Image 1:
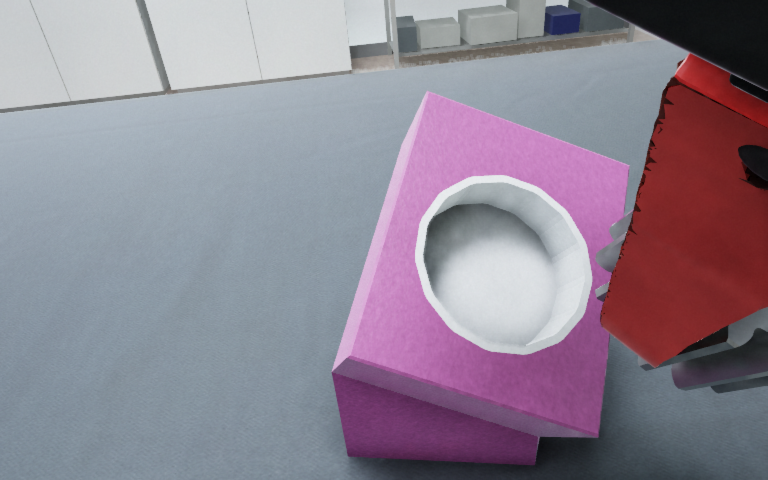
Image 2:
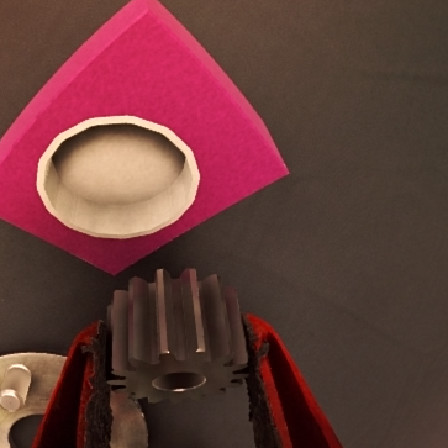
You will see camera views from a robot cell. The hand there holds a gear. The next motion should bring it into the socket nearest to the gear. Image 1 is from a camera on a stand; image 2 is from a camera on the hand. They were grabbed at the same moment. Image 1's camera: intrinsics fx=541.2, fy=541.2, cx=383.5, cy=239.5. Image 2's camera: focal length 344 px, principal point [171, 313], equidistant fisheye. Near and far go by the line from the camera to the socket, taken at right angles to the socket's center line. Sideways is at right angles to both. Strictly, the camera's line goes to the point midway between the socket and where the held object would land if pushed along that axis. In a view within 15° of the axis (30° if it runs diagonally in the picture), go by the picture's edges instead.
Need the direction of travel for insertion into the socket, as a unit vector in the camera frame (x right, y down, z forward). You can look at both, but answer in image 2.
[-0.08, -0.88, 0.47]
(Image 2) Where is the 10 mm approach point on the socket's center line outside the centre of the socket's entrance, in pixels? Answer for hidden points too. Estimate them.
[116, 208]
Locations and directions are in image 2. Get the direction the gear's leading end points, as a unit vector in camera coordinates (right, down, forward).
[-0.06, -0.85, 0.53]
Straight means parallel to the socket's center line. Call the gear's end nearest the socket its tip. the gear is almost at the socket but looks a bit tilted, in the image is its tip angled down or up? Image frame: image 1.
its tip is angled down.
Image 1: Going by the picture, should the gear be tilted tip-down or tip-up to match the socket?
tip-up
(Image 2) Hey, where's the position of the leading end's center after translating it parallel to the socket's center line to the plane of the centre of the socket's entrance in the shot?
[167, 241]
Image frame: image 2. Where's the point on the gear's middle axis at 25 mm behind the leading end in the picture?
[178, 381]
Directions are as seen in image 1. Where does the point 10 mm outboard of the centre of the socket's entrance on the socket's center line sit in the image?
[522, 247]
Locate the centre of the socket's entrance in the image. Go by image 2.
[117, 186]
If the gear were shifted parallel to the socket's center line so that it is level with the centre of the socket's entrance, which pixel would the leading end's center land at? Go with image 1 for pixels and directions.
[608, 319]
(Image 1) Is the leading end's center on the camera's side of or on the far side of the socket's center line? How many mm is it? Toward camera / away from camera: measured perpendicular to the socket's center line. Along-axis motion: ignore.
Far side, 19 mm
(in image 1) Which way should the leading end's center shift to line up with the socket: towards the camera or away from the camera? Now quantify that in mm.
Towards, 19 mm
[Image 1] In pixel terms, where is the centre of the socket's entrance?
[506, 259]
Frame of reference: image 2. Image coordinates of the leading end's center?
[173, 308]
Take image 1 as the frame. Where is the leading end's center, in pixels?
[684, 294]
